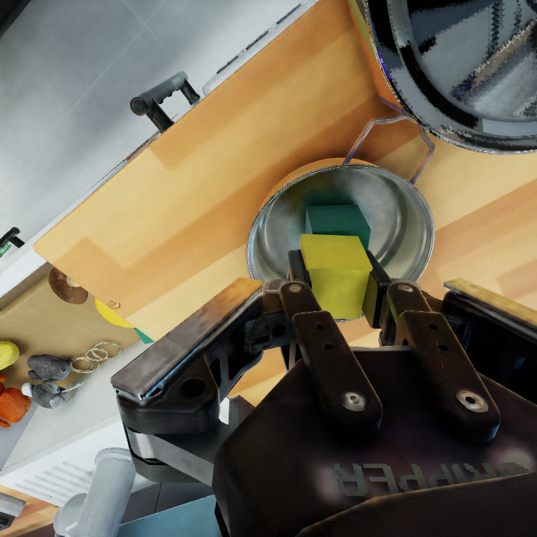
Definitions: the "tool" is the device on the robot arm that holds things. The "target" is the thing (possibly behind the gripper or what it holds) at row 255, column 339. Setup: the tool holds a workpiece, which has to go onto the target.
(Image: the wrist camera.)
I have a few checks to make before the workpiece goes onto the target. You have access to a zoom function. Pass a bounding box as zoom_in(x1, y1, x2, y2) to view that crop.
zoom_in(250, 200, 400, 350)
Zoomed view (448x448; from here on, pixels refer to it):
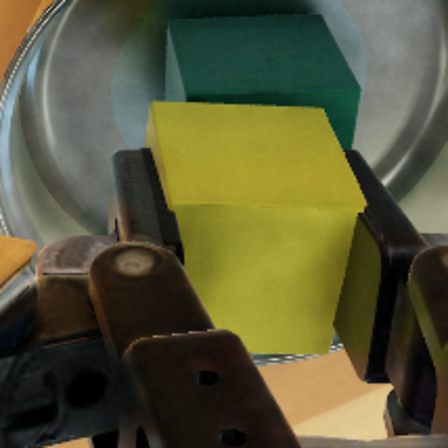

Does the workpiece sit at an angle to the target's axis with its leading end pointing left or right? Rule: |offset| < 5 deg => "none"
none

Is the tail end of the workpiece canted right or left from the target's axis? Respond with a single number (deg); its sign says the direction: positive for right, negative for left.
0

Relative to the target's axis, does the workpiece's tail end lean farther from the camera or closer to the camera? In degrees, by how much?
0 deg

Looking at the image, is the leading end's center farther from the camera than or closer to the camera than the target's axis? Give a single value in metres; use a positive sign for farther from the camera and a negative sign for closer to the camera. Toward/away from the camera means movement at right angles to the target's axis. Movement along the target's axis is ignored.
-0.003

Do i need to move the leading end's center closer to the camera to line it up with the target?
No

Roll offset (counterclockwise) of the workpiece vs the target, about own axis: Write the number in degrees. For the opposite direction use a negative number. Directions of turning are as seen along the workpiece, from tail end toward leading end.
-6

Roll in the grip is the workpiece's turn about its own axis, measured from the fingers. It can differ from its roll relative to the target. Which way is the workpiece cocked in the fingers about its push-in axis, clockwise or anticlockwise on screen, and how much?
clockwise, 3°

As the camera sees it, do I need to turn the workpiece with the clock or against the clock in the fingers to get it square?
against

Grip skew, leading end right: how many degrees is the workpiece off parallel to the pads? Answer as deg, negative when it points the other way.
-1

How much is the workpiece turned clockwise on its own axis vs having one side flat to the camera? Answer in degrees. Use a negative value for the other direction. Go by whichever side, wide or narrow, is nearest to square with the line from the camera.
21
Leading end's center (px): (223, 174)
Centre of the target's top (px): (266, 164)
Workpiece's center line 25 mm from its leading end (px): (248, 266)
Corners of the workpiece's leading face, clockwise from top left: (149, 99), (323, 106), (290, 243), (132, 237)
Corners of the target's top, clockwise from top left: (184, 94), (363, 86), (341, 227), (179, 234)
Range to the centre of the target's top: 18.2 cm
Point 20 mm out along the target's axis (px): (290, 232)
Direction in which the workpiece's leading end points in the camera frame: [-0.02, -0.59, 0.81]

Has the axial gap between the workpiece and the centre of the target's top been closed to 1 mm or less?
No
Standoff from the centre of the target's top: 0.004 m
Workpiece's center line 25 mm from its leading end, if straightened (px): (248, 265)
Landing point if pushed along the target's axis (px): (220, 163)
